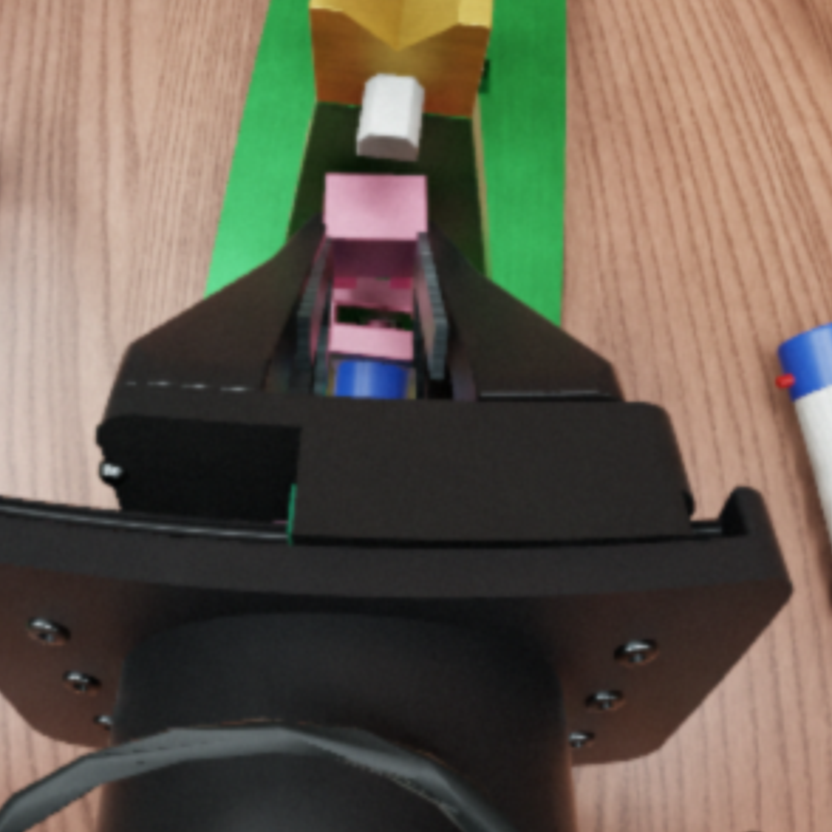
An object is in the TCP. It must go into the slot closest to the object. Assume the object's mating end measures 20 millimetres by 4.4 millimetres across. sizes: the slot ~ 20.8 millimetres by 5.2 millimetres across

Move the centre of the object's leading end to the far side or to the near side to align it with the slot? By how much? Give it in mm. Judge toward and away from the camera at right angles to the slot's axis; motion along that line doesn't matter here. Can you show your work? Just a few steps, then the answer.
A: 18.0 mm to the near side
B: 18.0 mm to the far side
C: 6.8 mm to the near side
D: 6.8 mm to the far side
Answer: Bottom at (372, 284), slot at (377, 317)
Gap along the axis ≈ 5.2 mm
Pushed straight in, it lands at (372, 290)
Its miss has a component of 25.9 px to the far side
Scale that way ≈ 3.8 px/mm
Offset = 25.9 / 3.8 = 6.8 mm
=> C
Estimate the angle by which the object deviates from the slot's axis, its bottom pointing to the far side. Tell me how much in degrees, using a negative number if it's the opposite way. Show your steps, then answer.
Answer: Bottom at (372, 284)
30 mm back along its center line: (374, 235)
If it were straight, that would be at (373, 236)
The difference has a component of 0.2 px to the far side
At about 4.34 px/mm, that's 0.2 / 4.34 = 0.0 mm
Its upper end leans asin(0.0 / 30) = 0° that way
=> 0
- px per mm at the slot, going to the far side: 3.8
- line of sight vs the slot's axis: 18°
